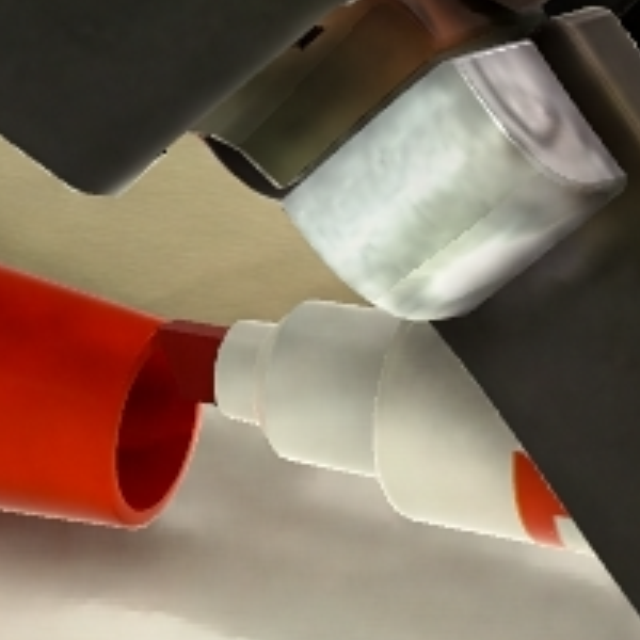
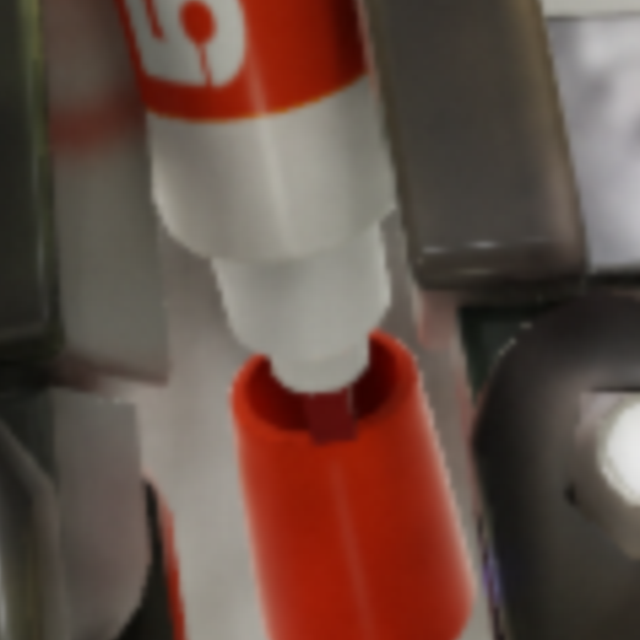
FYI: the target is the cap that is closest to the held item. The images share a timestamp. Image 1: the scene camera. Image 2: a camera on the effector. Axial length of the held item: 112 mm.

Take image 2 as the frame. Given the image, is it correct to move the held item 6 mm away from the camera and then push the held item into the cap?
No. Tilt the held item's rear end 3° away from the camera, pivoting on its leading end. Then make that move, and push it straight in.
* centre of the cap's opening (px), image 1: x=156, y=426
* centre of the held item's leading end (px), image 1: x=164, y=343
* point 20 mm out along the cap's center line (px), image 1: x=412, y=487
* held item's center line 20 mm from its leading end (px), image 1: x=422, y=386
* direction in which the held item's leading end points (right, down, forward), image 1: [-0.89, -0.17, 0.43]
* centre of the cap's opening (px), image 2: x=322, y=379
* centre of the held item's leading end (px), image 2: x=334, y=428
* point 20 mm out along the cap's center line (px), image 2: x=275, y=156
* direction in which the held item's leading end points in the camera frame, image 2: [0.17, 0.87, 0.46]
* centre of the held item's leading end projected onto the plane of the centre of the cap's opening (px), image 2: x=334, y=432
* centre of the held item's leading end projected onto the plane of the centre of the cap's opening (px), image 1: x=159, y=342
